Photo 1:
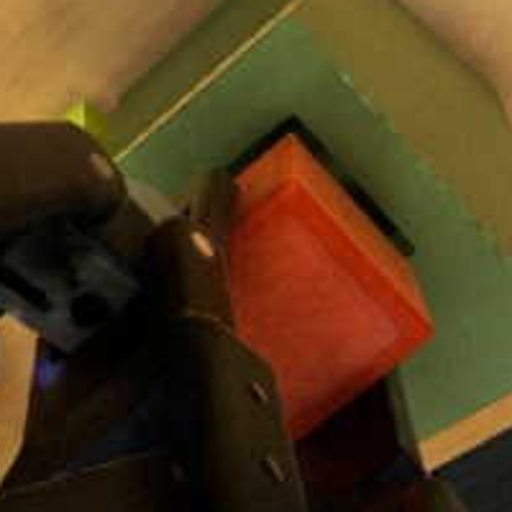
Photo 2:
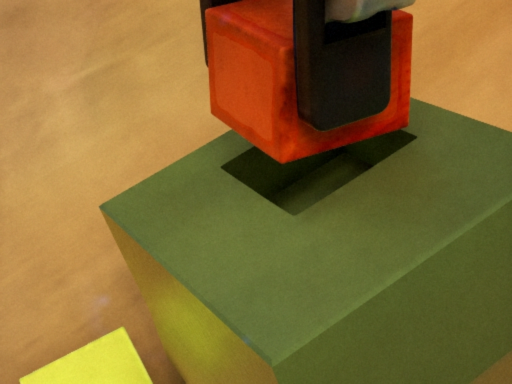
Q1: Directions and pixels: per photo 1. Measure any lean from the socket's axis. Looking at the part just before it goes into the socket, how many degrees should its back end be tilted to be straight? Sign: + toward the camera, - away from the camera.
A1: -12°

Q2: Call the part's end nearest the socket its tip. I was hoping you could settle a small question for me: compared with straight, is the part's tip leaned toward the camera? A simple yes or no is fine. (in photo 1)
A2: No

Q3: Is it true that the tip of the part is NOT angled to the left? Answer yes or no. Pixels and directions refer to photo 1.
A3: no
